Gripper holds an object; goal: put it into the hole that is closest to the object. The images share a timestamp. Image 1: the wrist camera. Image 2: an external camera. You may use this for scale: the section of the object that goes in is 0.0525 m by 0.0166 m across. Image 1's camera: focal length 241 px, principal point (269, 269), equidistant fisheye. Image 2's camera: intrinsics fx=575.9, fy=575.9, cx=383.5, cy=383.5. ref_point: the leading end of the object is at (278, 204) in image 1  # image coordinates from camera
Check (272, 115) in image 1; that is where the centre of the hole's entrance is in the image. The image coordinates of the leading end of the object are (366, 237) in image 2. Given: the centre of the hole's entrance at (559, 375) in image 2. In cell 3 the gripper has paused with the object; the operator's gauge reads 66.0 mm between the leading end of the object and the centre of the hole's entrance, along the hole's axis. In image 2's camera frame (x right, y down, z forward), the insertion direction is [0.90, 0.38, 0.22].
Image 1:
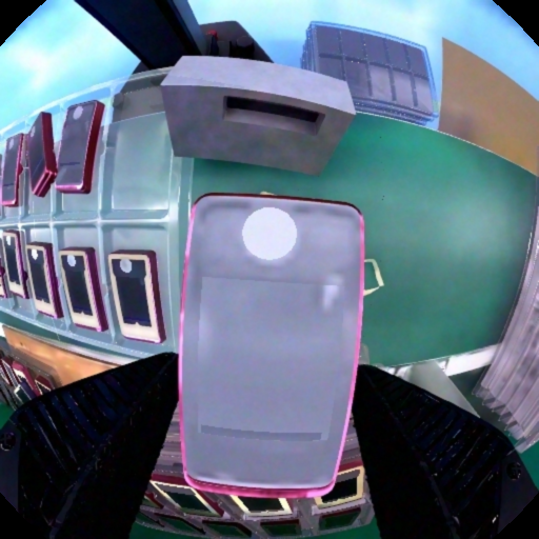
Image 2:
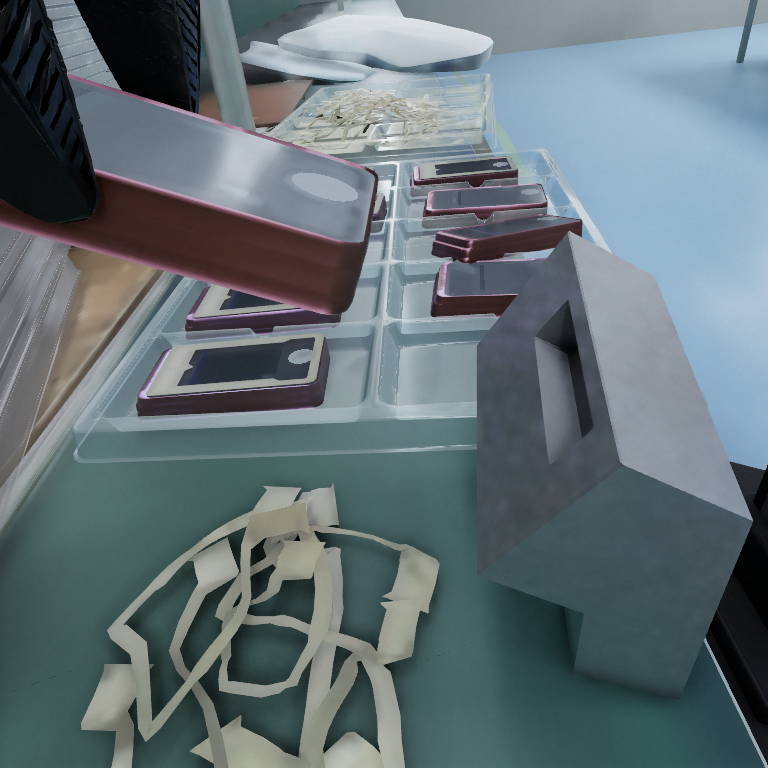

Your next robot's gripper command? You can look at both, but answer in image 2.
Swing the object's back end 9° toward the top of the picture and 3° to the near side, pivoting on its leading end. Roll it 9° clockwise, as seen from its back end. Move the object 11 mm toward the bottom of the picture and 11 mm to the far side. Then slide it straight in.
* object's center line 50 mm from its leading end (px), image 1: (268, 361)
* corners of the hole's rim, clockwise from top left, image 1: (223, 95), (326, 114), (316, 136), (222, 120)
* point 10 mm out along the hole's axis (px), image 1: (271, 126)
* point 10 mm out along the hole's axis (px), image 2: (529, 361)
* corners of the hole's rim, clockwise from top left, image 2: (568, 298), (593, 428), (549, 466), (534, 336)
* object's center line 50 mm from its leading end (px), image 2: (150, 174)
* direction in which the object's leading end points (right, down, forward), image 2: [0.96, 0.25, 0.13]
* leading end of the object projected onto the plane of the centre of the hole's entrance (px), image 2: (596, 348)
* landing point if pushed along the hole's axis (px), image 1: (285, 94)
